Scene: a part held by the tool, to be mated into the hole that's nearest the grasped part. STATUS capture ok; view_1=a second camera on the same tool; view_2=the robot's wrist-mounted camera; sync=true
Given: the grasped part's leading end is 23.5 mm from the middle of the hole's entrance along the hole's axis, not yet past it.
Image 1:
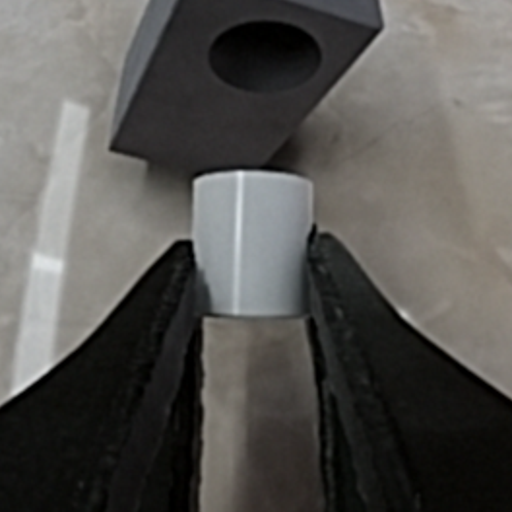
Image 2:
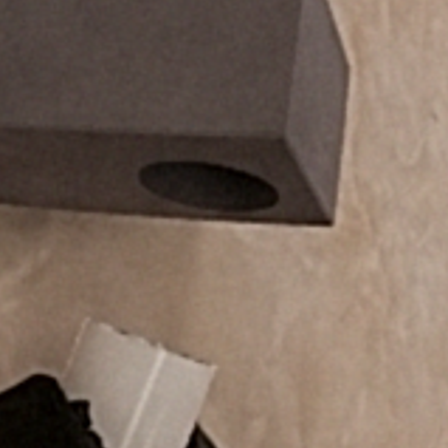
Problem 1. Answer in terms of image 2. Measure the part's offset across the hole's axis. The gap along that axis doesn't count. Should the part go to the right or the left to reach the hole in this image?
The right

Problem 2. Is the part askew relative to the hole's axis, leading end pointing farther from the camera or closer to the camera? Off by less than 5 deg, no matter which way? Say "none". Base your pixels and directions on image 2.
closer

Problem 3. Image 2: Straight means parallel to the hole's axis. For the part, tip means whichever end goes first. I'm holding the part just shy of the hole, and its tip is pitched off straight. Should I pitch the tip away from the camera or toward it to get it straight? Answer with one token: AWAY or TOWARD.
AWAY

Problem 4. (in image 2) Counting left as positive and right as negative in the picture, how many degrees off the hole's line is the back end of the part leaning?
11°

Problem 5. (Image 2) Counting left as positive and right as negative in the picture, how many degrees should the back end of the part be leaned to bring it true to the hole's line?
-11°

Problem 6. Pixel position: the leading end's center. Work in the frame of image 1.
(253, 185)

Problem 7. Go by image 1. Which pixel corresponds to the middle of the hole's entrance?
(264, 59)

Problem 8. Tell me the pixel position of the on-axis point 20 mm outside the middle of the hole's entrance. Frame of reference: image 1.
(264, 154)

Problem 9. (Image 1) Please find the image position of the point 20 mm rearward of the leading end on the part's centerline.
(251, 305)

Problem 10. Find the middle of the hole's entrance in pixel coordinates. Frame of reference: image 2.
(208, 188)

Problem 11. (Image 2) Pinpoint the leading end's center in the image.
(150, 343)

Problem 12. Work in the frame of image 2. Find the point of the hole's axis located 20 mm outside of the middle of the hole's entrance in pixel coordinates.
(185, 322)

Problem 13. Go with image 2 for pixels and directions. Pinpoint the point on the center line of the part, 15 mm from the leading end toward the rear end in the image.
(112, 441)

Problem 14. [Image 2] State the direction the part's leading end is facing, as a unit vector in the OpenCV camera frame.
[0.34, -0.88, 0.34]

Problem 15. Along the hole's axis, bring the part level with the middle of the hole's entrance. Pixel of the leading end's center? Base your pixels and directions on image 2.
(178, 186)

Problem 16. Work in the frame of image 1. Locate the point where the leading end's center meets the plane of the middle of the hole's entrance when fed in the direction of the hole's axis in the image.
(254, 73)

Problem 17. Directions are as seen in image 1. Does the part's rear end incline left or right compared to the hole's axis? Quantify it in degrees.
0 deg
